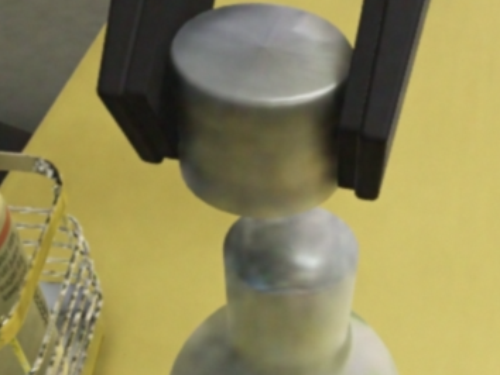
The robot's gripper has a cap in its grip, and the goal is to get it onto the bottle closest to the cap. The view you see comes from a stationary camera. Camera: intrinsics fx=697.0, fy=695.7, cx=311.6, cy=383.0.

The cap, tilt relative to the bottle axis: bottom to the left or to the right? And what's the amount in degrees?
left, 1 degree

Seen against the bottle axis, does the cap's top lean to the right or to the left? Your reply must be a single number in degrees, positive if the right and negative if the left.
1

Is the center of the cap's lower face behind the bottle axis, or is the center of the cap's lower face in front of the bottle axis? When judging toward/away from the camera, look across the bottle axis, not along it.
behind

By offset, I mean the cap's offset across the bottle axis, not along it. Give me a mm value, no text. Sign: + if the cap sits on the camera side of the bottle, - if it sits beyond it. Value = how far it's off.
-1.5

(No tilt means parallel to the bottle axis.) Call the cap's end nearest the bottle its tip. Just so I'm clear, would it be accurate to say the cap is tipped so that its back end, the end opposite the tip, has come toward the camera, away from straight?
No

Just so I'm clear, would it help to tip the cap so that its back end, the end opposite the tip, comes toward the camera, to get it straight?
Yes

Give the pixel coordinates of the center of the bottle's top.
(291, 248)

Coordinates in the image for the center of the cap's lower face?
(262, 168)

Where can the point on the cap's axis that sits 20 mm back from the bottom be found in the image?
(263, 61)

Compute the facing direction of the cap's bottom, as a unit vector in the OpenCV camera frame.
[-0.06, 0.58, 0.81]

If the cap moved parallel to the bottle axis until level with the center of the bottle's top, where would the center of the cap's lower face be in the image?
(262, 242)

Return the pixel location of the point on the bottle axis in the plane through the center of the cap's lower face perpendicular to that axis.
(294, 175)
